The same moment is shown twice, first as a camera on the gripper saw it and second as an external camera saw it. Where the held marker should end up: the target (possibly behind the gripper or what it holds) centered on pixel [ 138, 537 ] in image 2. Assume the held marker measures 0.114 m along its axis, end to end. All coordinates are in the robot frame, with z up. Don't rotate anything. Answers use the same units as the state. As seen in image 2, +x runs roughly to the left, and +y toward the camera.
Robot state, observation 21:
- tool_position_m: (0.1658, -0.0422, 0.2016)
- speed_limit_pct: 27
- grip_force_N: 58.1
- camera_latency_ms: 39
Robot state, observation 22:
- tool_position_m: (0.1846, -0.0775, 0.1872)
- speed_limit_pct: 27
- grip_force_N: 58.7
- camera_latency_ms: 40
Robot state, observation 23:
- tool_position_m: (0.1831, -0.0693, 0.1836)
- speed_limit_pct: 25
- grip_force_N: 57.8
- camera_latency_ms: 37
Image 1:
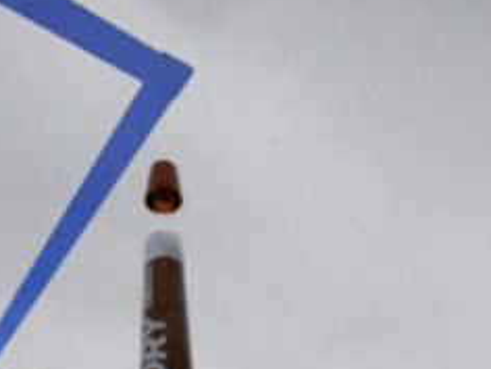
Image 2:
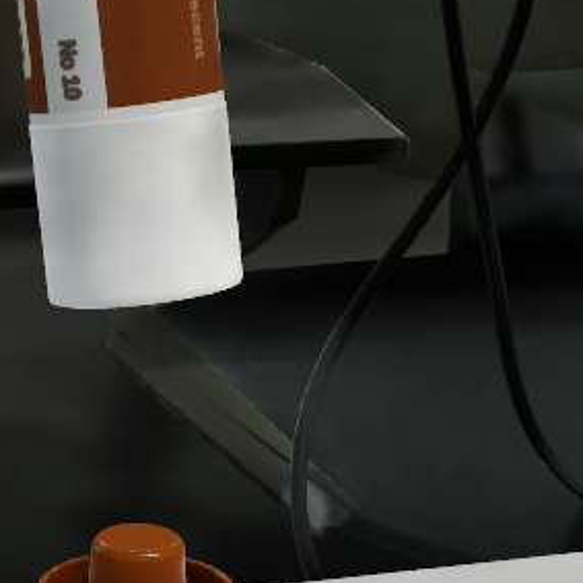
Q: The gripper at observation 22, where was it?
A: (0.1846, -0.0775, 0.1872)
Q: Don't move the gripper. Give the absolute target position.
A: (0.1831, -0.0693, 0.1836)
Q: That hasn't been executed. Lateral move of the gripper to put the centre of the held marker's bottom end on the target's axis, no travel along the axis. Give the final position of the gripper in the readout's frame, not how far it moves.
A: (0.1832, -0.0691, 0.1836)
